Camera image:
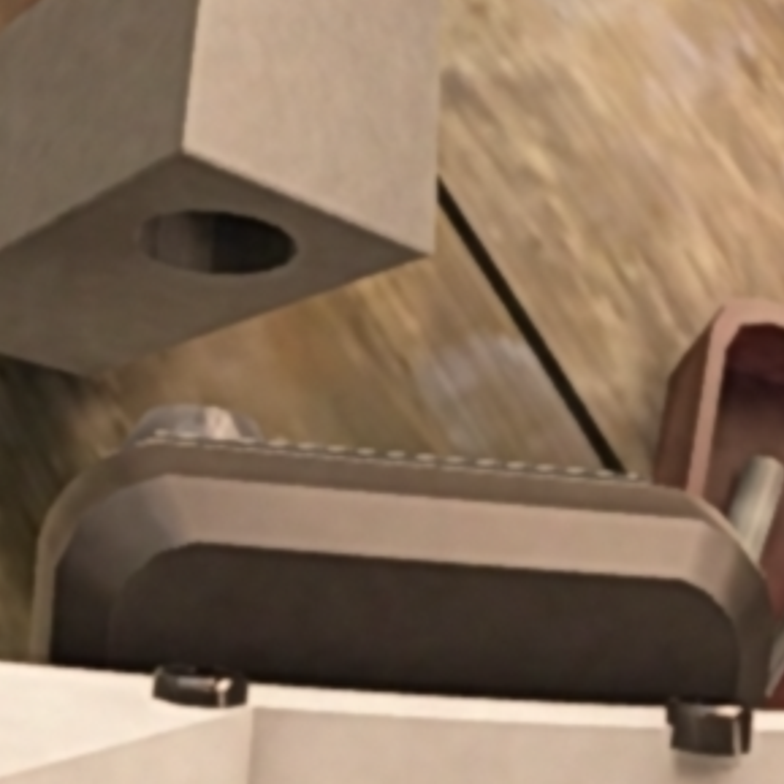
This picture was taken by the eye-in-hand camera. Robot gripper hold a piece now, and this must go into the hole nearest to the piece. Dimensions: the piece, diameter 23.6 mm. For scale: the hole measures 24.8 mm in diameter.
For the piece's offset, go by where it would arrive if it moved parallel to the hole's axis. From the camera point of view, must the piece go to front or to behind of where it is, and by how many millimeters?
To behind, 6.4 mm
